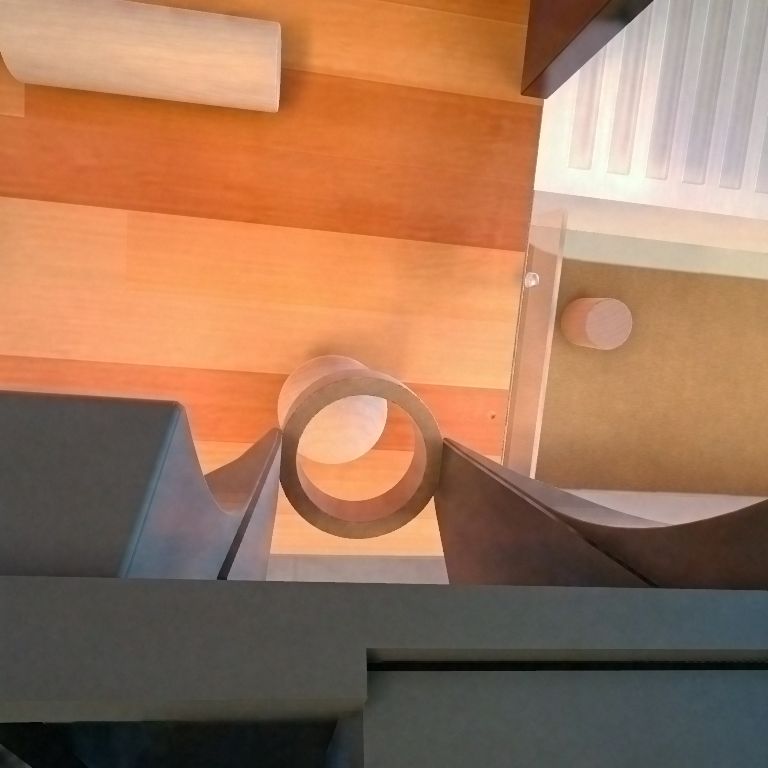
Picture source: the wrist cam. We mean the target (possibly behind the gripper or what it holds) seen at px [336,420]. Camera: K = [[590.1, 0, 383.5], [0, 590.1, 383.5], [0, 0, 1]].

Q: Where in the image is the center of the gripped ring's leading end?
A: (356, 444)
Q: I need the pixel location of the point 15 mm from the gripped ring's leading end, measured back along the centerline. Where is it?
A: (362, 459)
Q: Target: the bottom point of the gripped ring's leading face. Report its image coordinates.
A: (357, 516)
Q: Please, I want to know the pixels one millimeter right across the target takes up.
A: 2.9
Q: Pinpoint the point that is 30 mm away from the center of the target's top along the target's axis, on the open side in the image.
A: (342, 441)
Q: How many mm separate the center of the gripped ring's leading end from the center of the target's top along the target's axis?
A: Hard to tell when looking along the axis: probably 27 to 49 mm. A side view would settle it.
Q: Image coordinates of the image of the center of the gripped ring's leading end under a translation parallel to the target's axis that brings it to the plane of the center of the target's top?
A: (344, 412)
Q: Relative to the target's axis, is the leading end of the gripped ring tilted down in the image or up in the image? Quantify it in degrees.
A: 0 deg
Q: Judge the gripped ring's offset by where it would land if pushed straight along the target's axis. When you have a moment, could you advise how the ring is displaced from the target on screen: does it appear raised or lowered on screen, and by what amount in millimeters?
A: Raised, 3 mm
